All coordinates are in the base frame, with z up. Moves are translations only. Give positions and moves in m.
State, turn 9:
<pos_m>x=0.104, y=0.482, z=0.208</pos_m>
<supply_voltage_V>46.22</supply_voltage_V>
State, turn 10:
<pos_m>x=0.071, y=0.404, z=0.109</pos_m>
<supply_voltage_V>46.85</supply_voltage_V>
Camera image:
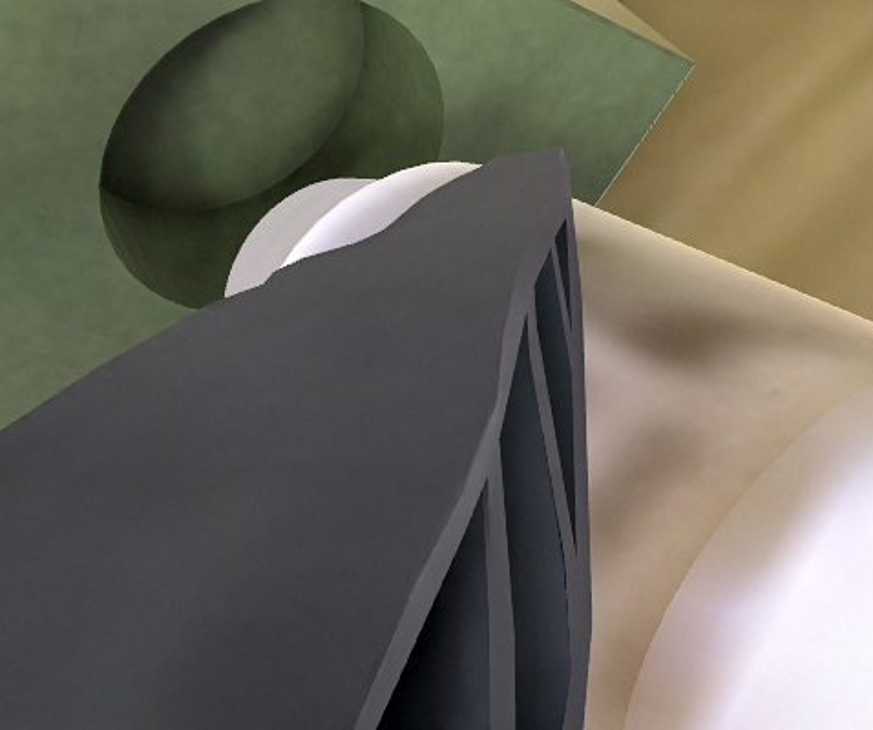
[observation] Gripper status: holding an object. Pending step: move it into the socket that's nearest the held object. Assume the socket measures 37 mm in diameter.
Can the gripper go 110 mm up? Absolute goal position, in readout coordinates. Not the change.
x=0.071, y=0.404, z=0.219
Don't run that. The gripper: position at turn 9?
x=0.104, y=0.482, z=0.208
